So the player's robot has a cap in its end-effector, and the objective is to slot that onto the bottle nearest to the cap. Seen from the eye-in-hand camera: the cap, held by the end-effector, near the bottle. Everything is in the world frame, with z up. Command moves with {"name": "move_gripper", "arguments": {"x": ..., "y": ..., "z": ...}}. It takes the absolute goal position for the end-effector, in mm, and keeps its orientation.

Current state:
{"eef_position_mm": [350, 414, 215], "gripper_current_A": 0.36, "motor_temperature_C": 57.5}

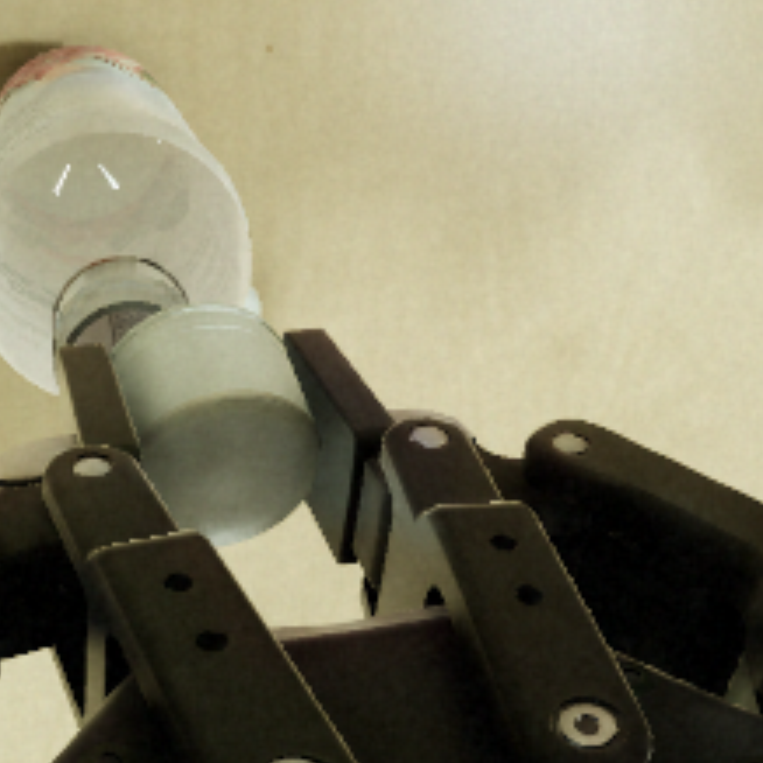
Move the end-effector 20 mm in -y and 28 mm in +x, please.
{"name": "move_gripper", "arguments": {"x": 378, "y": 394, "z": 215}}
